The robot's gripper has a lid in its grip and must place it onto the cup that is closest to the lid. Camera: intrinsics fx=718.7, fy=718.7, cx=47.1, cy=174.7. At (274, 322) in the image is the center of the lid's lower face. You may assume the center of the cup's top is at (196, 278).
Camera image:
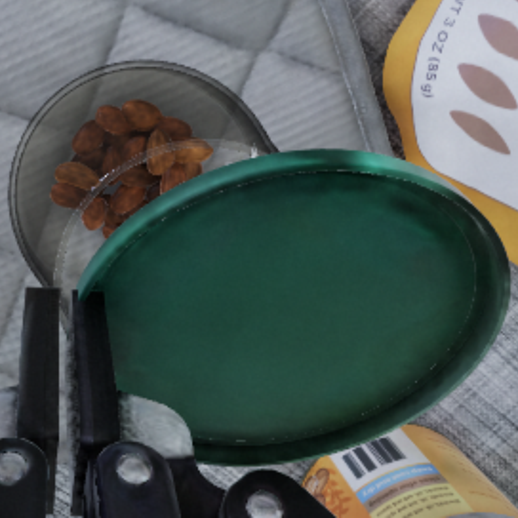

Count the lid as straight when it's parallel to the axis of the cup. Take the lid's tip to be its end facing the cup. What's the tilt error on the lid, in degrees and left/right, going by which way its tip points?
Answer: 2.5° right
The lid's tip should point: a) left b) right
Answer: a
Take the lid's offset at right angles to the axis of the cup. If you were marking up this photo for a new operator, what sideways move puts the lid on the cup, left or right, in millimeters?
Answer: Left, 12 mm
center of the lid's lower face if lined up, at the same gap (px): (221, 318)
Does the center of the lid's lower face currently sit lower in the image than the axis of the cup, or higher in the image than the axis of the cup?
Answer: lower
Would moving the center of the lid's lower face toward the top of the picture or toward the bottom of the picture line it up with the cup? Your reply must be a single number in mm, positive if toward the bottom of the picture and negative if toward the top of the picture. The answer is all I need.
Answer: -1
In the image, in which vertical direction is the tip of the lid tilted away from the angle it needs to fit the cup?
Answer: Up
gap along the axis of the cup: 21 mm
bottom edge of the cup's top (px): (188, 406)
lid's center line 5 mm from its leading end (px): (280, 340)
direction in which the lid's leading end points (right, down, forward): [-0.01, -0.60, 0.80]
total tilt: 21.9 degrees
